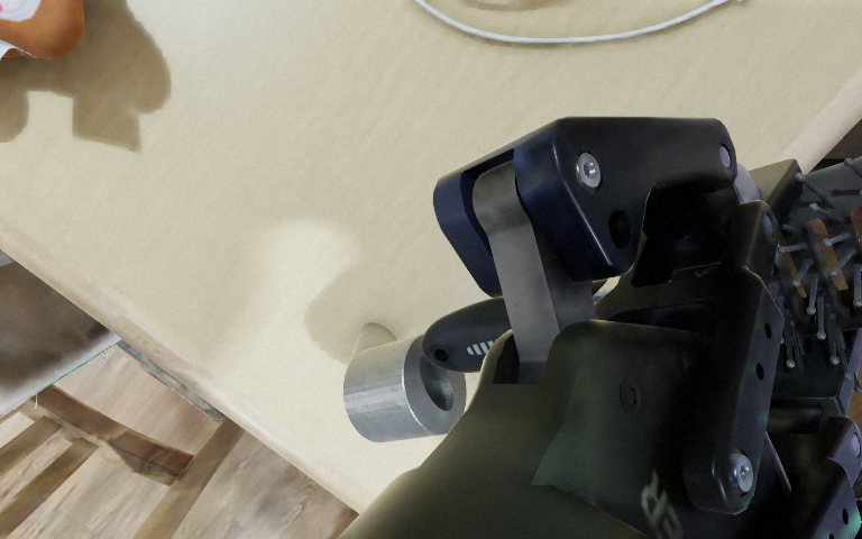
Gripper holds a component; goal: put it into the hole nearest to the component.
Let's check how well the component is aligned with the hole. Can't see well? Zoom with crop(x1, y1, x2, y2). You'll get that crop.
crop(320, 250, 530, 460)
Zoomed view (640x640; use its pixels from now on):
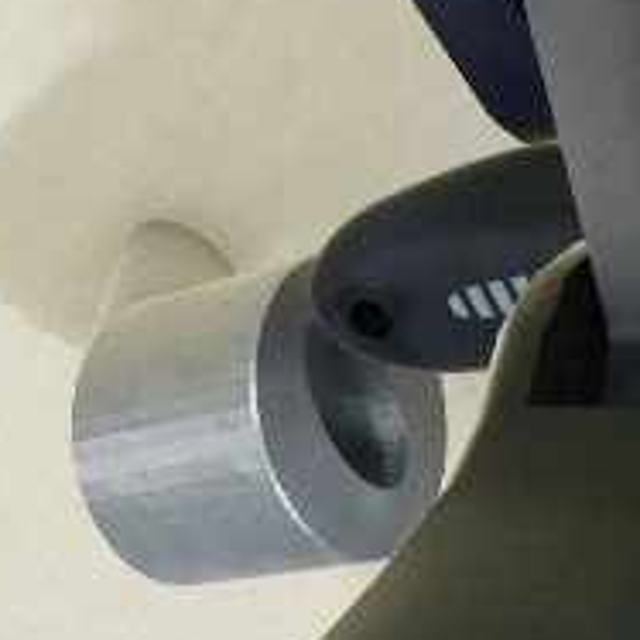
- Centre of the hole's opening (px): [357, 402]
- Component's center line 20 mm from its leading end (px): [428, 283]
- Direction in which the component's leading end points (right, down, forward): [-0.74, 0.28, 0.61]
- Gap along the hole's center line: 2.6 mm
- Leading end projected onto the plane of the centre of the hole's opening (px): [307, 313]
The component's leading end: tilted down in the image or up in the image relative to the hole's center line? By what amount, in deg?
0 deg
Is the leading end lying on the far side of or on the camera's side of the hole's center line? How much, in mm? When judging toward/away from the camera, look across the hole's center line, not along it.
6.9 mm to the camera's side
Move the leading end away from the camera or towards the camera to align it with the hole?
Away
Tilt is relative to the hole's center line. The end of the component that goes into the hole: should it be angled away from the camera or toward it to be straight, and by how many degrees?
Toward the camera, 2°
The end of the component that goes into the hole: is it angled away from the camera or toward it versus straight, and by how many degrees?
Away from the camera, 2°
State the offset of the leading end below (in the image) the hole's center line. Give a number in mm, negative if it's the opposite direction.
-14.1
